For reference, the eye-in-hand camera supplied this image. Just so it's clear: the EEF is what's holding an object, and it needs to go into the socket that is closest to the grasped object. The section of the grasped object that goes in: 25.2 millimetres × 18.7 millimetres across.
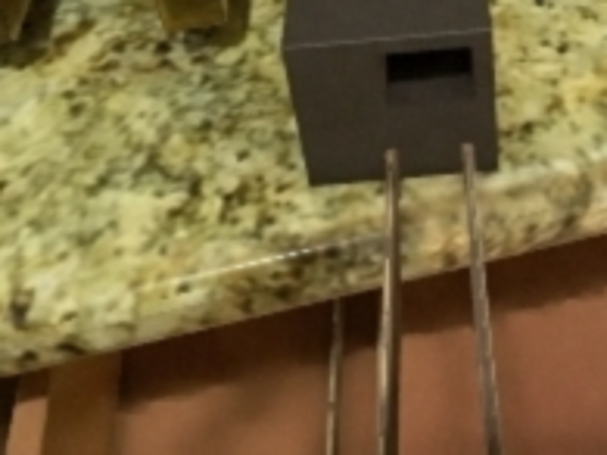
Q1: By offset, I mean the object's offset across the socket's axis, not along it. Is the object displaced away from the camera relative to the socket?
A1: Yes
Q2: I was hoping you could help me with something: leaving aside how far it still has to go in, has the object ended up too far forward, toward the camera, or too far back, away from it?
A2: back
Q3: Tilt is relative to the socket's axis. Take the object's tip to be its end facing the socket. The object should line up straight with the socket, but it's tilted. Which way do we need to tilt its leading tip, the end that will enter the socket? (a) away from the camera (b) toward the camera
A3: b
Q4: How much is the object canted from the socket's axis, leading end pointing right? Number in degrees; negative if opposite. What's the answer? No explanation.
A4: 1
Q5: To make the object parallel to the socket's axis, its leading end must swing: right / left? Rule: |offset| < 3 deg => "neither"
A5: neither
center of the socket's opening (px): [428, 76]
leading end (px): [431, 170]
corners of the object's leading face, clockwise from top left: [385, 147], [472, 141], [475, 193], [390, 199]
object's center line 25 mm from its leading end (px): [433, 230]
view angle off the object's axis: 36 deg
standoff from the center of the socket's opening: 31.0 mm
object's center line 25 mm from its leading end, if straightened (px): [435, 247]
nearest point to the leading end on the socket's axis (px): [433, 155]
